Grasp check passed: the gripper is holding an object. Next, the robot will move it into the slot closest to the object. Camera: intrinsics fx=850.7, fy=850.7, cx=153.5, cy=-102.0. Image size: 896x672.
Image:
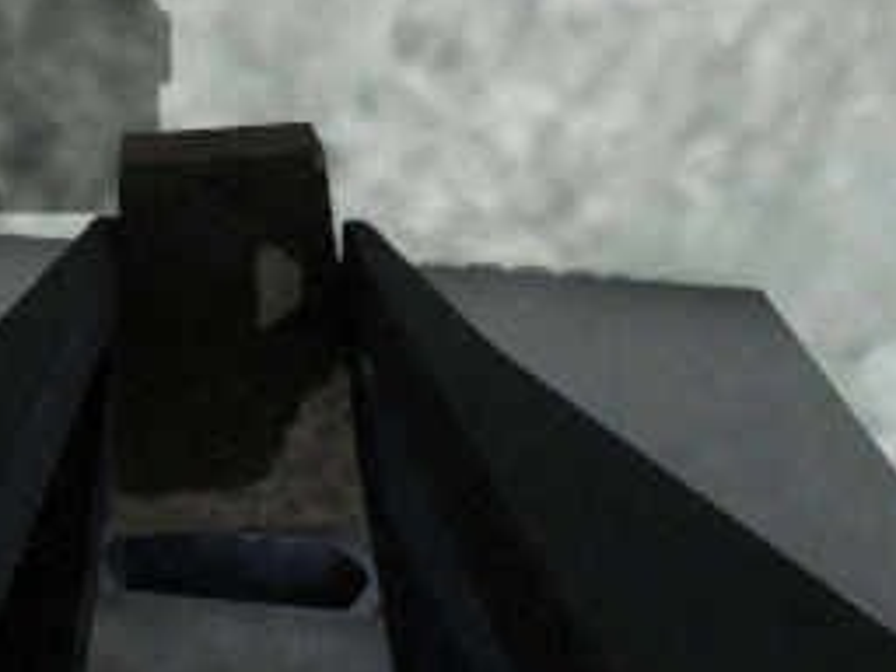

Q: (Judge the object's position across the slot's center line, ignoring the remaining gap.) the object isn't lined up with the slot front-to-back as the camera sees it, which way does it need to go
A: forward, toward the camera
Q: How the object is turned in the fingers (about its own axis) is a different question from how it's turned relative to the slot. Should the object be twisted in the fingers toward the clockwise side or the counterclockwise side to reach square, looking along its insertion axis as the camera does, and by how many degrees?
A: the clockwise side, 4.7 degrees
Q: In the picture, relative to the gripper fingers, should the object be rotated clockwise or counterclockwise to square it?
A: It should be rotated clockwise.
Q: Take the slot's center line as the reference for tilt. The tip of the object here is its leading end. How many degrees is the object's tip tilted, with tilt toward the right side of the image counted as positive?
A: 6.3°
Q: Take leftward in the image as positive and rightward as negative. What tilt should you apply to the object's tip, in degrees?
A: 6.3°
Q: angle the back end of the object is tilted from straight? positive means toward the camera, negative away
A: -8.9°
